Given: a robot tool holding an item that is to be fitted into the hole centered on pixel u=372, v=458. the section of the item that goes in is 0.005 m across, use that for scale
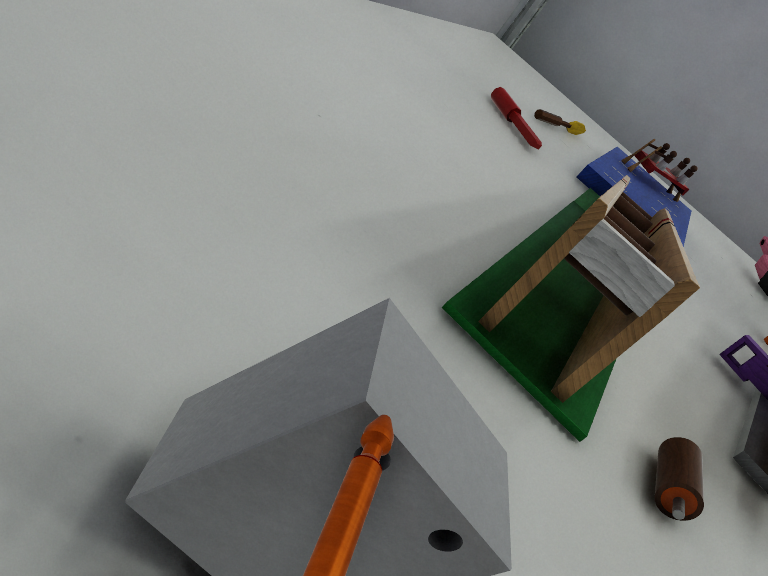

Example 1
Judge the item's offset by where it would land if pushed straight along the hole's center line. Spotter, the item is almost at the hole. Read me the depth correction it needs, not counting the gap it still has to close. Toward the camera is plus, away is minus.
-12.1 mm

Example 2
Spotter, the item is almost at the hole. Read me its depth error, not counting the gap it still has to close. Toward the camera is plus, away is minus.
+12.1 mm

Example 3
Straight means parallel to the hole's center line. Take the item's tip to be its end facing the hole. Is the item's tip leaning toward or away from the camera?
It's leaning away from the camera.

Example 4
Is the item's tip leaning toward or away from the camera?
It's leaning away from the camera.

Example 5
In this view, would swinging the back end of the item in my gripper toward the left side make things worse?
Yes

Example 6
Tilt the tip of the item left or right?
Left

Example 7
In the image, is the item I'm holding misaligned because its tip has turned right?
Yes

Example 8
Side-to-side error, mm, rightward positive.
0.9 mm

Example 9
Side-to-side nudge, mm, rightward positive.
-0.9 mm

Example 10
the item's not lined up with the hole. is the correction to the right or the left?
to the left
